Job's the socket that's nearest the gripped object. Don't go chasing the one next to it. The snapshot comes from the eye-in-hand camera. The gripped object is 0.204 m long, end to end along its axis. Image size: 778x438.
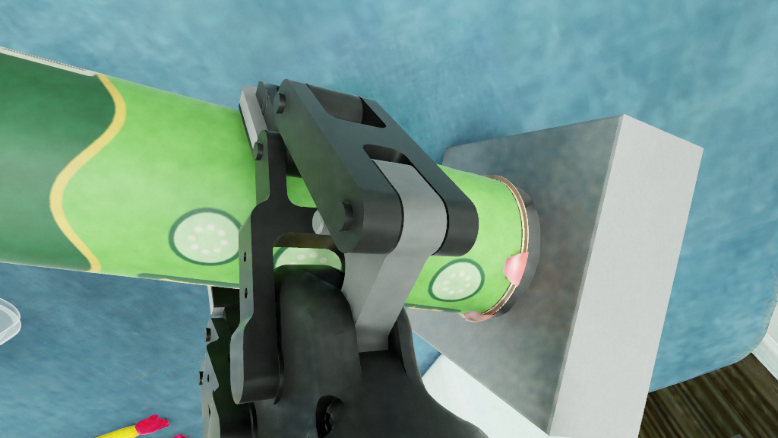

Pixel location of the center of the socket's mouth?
[493, 251]
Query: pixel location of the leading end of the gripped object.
[477, 248]
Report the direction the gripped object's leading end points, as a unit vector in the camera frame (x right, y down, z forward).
[0.90, 0.18, 0.40]
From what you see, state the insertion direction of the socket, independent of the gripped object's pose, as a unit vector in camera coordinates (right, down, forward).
[0.91, 0.23, 0.35]
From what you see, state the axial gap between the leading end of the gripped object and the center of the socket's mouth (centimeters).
2.19 cm
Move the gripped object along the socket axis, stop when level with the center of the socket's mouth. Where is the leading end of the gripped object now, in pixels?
[515, 257]
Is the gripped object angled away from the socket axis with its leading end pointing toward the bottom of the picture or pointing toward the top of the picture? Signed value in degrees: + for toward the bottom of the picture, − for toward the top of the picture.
-3
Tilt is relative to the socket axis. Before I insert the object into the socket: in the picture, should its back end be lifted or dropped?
Lifted
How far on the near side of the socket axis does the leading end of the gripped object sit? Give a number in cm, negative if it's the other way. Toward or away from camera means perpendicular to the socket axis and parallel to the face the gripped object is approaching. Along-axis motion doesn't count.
1.87
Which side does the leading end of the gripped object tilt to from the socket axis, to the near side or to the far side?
Far side
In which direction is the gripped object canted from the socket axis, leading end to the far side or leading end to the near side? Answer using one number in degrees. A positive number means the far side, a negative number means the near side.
3
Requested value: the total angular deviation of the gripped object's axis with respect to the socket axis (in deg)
4°
